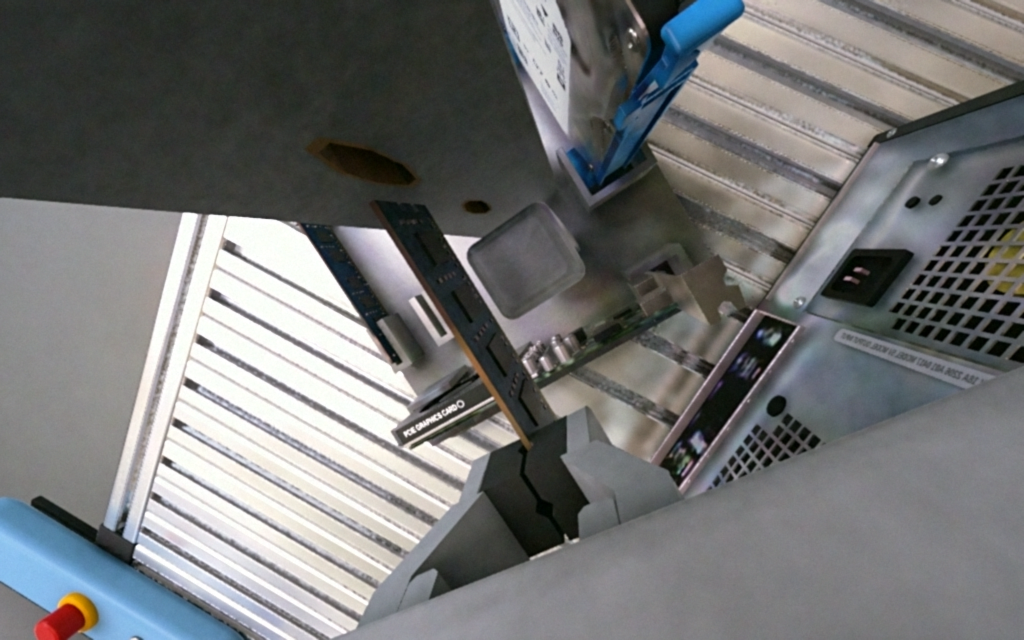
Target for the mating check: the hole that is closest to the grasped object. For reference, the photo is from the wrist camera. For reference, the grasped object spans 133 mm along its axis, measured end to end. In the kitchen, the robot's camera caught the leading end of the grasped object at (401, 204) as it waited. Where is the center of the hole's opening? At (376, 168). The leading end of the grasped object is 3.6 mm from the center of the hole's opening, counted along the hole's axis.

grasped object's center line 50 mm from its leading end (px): (512, 381)
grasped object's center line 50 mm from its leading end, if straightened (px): (516, 384)
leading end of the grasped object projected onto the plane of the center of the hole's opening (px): (392, 190)

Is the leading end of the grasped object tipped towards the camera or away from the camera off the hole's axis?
towards

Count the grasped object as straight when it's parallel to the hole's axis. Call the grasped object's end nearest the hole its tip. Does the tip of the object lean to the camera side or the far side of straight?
It leans to the camera side, by 5°.

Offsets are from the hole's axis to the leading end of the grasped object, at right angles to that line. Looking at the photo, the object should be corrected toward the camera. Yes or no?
Yes
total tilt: 5°
